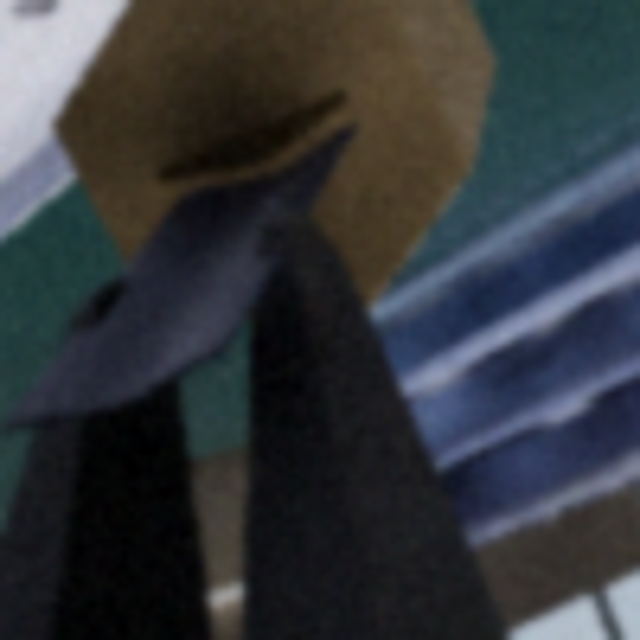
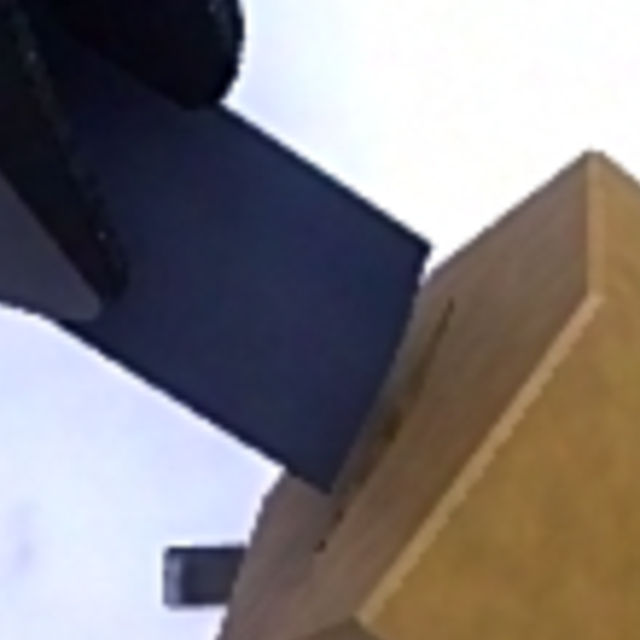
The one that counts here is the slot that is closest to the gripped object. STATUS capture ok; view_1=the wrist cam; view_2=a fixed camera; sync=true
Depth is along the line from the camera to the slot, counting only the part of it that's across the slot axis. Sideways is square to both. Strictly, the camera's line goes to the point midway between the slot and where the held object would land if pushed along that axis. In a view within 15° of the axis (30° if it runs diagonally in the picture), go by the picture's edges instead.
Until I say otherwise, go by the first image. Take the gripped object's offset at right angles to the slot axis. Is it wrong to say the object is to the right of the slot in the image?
No
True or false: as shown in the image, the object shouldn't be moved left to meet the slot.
False
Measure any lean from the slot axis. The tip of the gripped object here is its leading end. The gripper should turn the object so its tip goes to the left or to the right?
So the tip goes to the left.
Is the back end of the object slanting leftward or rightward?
It slants leftward.
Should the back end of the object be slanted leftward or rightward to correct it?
It should be slanted rightward.
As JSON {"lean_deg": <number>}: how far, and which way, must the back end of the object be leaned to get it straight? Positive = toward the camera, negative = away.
{"lean_deg": 5}
